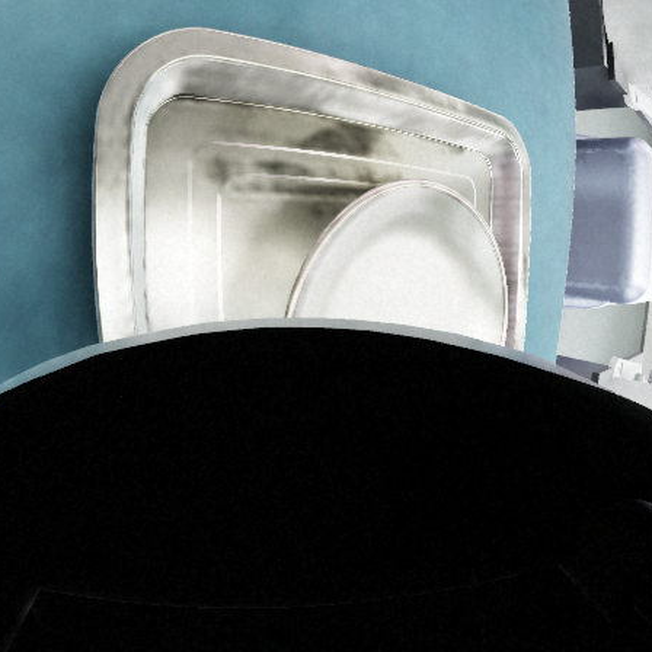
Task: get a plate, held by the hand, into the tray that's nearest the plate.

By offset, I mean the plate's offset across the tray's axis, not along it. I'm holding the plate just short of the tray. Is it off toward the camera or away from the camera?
It's off away from the camera.
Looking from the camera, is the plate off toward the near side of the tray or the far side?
Far side
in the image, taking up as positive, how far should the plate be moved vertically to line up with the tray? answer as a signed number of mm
+27 mm
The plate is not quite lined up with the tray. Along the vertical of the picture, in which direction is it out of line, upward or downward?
Downward
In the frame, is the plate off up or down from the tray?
down
